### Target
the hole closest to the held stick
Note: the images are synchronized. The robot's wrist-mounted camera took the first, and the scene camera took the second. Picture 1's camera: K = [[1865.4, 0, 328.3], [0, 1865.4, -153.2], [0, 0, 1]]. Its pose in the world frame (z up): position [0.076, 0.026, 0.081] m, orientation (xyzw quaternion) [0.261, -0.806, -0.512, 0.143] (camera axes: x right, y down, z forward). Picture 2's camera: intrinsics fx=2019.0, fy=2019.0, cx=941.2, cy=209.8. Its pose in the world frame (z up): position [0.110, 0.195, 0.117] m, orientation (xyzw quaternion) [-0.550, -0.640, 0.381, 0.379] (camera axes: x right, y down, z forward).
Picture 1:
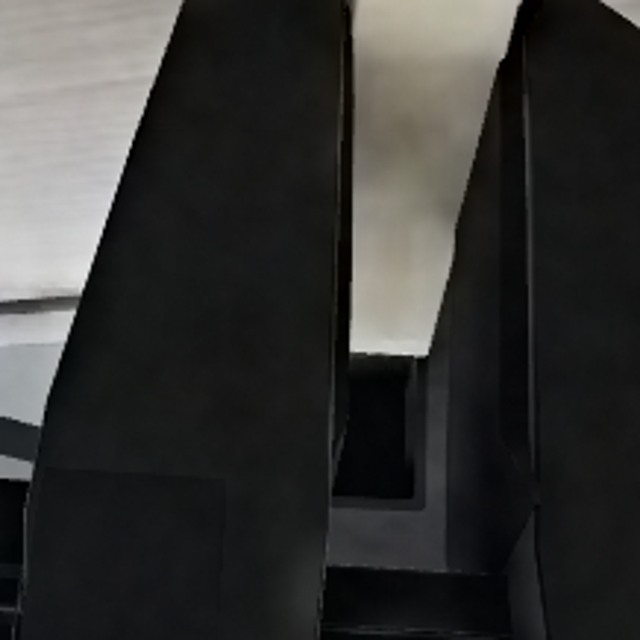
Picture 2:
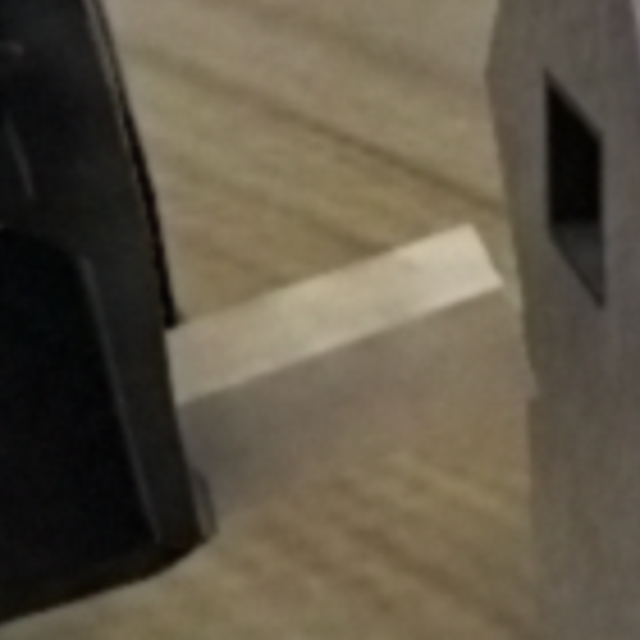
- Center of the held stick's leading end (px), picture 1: [368, 297]
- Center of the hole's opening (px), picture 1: [346, 423]
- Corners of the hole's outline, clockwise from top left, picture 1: [280, 350], [416, 355], [414, 499], [274, 494]
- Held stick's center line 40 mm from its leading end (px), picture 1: [419, 29]
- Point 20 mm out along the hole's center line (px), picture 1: [354, 381]
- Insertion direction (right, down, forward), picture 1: [-0.02, 0.44, 0.90]
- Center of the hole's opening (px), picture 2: [574, 187]
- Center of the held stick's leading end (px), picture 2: [505, 309]
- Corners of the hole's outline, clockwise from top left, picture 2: [547, 81], [600, 142], [601, 296], [550, 228]
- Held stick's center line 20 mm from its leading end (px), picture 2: [229, 410]
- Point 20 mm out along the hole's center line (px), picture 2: [282, 228]
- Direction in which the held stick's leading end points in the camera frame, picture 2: [0.90, -0.34, 0.29]
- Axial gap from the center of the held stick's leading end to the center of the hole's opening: 5 mm
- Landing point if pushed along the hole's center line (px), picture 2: [569, 298]
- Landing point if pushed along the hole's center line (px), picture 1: [366, 309]
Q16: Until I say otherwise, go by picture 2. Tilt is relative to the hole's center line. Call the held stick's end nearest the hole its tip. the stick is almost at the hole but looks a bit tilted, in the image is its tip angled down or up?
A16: its tip is angled up.
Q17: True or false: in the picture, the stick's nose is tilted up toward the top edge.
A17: True
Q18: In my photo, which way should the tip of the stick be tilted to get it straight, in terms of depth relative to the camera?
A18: Away from the camera
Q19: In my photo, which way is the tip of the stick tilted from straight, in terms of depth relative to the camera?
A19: Toward the camera
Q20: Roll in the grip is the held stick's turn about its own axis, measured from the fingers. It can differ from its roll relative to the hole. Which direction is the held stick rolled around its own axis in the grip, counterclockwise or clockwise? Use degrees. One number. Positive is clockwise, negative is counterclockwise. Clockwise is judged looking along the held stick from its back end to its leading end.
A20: -0.2
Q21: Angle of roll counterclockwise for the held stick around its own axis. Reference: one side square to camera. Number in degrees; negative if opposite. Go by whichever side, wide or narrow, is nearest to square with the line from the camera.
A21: -31.2
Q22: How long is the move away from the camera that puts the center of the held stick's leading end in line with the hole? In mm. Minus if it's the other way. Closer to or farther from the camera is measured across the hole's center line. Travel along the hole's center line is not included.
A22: -6
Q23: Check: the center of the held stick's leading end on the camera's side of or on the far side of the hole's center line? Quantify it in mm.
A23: Far side, 6 mm
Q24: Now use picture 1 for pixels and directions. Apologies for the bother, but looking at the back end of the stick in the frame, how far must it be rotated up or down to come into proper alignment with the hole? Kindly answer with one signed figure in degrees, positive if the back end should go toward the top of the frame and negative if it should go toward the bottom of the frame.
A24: -14.0°
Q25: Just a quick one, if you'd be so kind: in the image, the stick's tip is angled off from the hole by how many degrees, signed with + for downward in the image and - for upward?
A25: +14.0°
